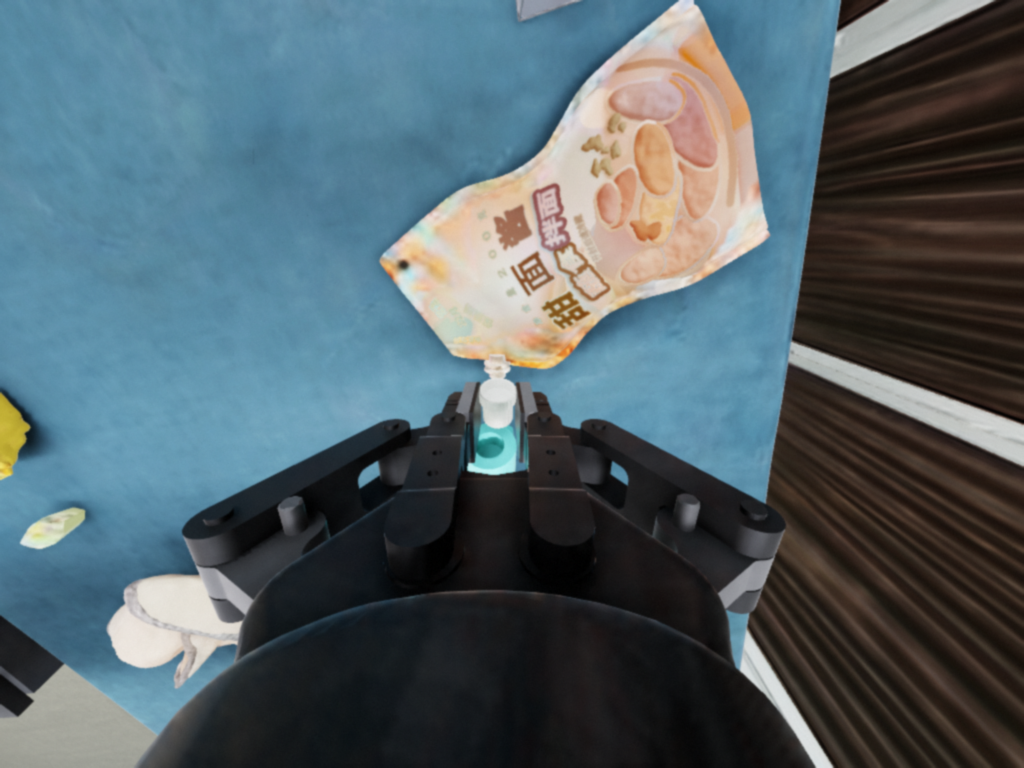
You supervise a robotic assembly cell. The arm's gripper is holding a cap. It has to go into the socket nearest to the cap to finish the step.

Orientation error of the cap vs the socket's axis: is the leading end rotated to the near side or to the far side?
near side
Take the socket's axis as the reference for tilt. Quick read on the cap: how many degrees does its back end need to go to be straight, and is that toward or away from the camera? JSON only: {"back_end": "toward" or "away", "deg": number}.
{"back_end": "toward", "deg": 5.4}
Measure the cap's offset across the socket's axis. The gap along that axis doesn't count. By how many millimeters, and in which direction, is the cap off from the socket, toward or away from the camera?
8.3 mm away from the camera
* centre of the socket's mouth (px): (489, 445)
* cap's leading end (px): (498, 417)
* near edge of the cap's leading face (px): (498, 429)
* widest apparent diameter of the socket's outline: 30 px
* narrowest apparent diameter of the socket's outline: 26 px
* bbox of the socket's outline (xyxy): [474, 432, 504, 458]
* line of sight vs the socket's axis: 32.1°
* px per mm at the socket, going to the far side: 1.7
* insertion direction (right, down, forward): [-0.02, 0.67, 0.74]
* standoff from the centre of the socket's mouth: 11.5 mm
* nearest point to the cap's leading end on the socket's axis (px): (488, 432)
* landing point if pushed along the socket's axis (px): (498, 430)
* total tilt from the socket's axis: 5.5°
